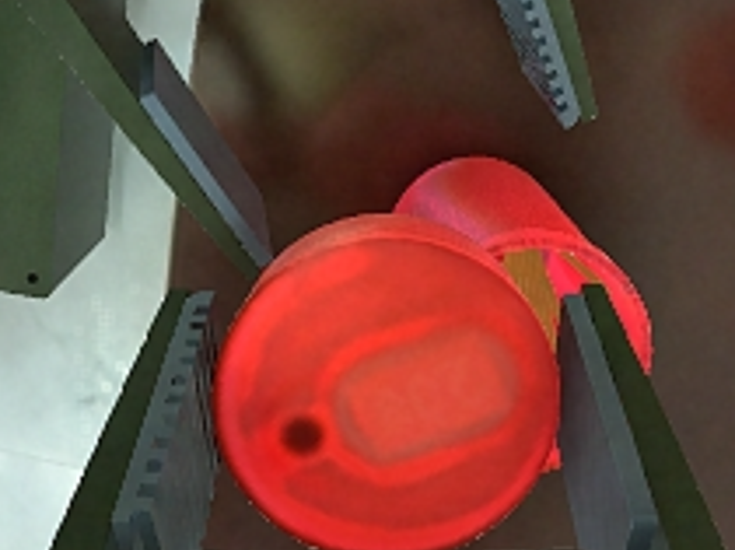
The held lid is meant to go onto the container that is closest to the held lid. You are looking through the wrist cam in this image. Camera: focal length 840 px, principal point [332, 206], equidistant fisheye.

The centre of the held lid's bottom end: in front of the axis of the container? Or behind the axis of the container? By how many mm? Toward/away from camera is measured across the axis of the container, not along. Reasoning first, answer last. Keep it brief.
Leading end at [385, 365], container at [527, 366]
Gap along the axis ≈ 8.5 mm
Pushed straight on, it lands at [384, 344]
Its miss has a component of 57.2 px toward the viewer
Scale that way ≈ 5.02 px/mm
Offset = 57.2 / 5.02 = 11.4 mm
So: in front, 11.4 mm
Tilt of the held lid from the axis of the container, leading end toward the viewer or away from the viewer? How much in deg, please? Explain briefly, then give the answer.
Leading end at [385, 365]
20 mm back along its center line: [385, 406]
If it were straight, that would be at [389, 424]
The difference has a component of 18.1 px toward the viewer
At about 6.01 px/mm, that's 18.1 / 6.01 = 3.0 mm
Its tail end leans asin(3.0 / 20) = 9° that way, so its leading end points away from the viewer
So: away, 9 deg
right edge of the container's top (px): [652, 329]
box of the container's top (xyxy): [396, 240, 652, 475]
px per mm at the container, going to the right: 5.5
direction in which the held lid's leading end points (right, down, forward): [0.06, -0.11, 0.99]
